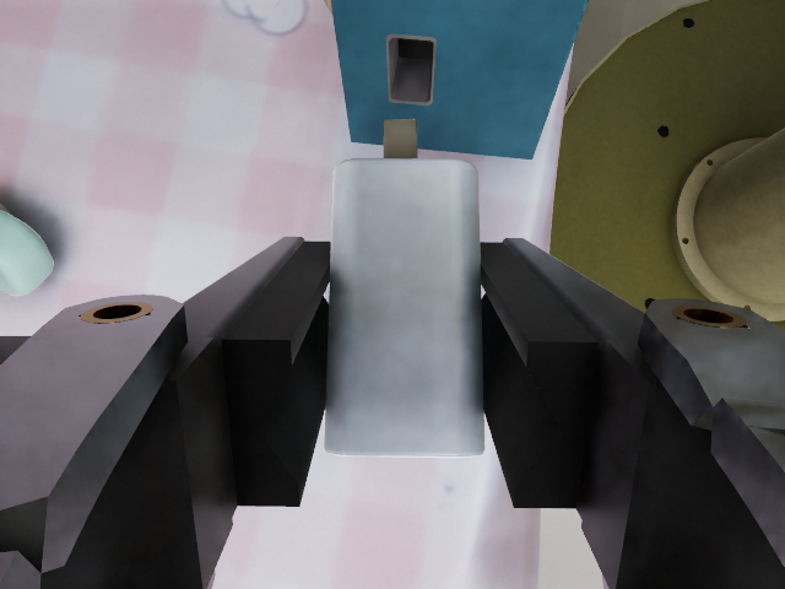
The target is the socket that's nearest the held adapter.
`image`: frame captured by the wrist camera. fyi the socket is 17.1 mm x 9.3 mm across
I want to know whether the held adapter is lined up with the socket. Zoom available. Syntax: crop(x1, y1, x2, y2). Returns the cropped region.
crop(130, 0, 540, 410)
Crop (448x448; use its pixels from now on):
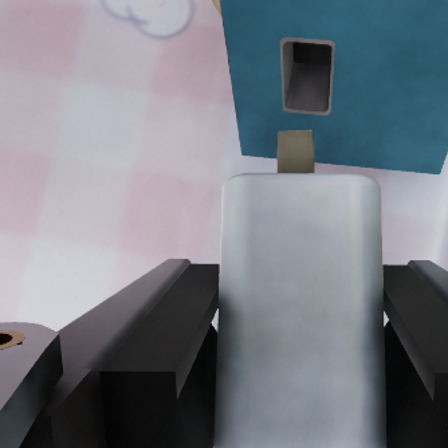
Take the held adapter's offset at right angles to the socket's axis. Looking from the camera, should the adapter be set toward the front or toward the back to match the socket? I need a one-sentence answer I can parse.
It should be set toward the front.
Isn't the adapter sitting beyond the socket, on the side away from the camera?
Yes
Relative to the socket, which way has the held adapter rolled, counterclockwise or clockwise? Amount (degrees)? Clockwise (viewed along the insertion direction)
1 degree counterclockwise
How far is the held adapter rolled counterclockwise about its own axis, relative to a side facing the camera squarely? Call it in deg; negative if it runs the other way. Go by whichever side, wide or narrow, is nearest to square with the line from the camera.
2
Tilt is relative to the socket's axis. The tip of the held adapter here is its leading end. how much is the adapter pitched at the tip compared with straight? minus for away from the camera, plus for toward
+12°
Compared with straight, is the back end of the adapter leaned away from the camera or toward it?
Away from the camera
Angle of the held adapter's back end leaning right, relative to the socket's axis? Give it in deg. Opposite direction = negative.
8
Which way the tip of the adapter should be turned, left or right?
It should be turned to the right.
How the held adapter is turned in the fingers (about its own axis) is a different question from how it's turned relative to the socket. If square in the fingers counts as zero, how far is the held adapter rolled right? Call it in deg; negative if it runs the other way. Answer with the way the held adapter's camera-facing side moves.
-3
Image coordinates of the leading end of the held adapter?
[296, 147]
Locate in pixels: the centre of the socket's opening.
[306, 79]
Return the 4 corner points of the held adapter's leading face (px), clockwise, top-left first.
[276, 128], [313, 128], [314, 163], [281, 164]
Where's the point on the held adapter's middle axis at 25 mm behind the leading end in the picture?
[295, 269]
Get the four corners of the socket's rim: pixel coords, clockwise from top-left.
[282, 40], [332, 44], [328, 112], [284, 108]
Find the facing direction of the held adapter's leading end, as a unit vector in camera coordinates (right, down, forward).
[0.01, -0.98, 0.18]
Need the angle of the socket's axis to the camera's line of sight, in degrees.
44
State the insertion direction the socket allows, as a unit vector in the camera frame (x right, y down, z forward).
[0.14, -0.91, 0.39]
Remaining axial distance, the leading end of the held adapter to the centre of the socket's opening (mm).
12.4 mm
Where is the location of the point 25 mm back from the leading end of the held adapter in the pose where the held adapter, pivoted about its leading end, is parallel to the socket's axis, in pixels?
[278, 256]
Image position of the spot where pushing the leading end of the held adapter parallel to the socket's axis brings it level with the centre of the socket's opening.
[304, 99]
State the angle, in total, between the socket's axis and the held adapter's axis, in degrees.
15
